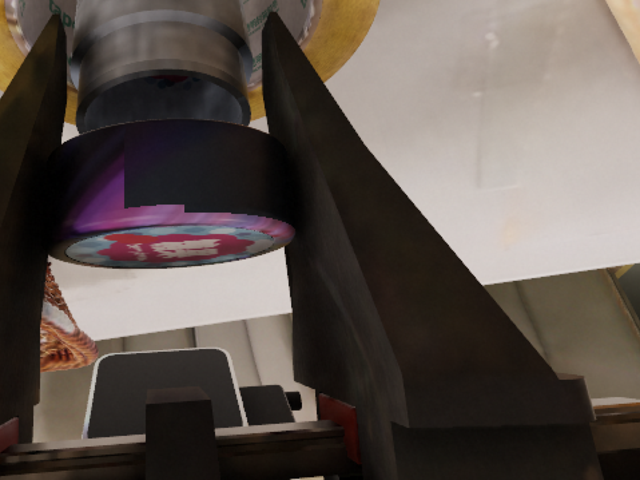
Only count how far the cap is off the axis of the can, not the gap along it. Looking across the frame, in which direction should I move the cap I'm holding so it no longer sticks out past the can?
To the left.
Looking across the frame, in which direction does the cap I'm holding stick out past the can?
To the right.
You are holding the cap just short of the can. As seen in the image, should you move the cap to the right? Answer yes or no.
No
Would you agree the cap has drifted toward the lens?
Yes
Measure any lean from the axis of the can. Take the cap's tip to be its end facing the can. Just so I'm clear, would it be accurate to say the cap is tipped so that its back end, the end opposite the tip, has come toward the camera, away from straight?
No
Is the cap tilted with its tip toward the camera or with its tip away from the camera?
It's tilted 9.8° with its tip toward the camera.
